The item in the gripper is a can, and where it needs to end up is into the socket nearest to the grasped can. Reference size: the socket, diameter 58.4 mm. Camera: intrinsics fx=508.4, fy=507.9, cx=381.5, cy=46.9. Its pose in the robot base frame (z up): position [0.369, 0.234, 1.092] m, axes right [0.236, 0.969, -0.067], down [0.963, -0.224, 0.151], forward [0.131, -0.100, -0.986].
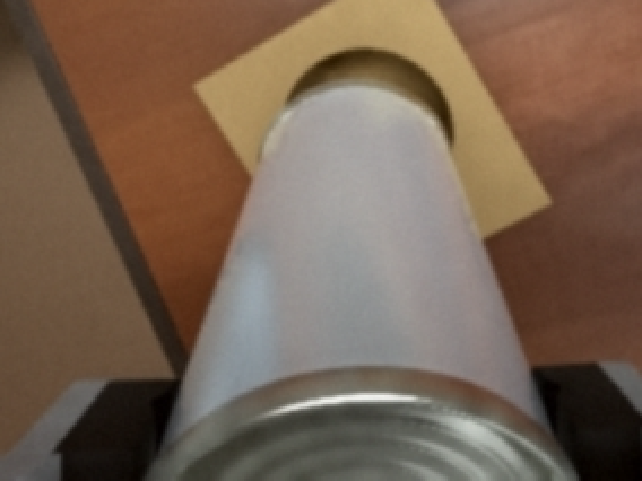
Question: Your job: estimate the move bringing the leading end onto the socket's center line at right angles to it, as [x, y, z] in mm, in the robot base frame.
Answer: [0.0, -0.1, 0.0]

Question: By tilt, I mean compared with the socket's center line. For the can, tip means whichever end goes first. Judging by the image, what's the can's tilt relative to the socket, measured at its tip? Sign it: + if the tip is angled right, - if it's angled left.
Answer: -9°

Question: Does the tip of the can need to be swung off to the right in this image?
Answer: Yes.

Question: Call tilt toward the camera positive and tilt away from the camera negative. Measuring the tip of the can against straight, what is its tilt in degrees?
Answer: +6°

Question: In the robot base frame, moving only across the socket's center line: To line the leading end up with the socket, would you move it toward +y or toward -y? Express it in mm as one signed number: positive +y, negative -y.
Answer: -0.1

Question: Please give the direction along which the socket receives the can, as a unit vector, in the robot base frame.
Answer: [0.00, 0.00, -1.00]

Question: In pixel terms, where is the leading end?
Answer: (356, 167)

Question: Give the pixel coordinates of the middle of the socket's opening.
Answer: (366, 133)

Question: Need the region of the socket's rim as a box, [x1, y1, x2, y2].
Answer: [280, 48, 453, 215]

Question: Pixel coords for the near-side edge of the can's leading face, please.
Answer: (384, 80)

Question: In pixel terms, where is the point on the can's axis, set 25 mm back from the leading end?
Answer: (357, 223)

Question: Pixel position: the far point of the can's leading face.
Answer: (330, 245)

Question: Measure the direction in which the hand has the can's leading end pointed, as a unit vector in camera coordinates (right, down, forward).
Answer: [-0.05, -0.30, 0.95]

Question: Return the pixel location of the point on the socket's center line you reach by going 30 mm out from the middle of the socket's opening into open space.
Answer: (355, 168)

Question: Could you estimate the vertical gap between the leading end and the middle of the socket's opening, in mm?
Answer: 29.6

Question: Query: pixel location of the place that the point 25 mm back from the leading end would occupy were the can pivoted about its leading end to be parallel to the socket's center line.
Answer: (343, 208)

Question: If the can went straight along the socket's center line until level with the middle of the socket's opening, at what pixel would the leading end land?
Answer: (366, 133)
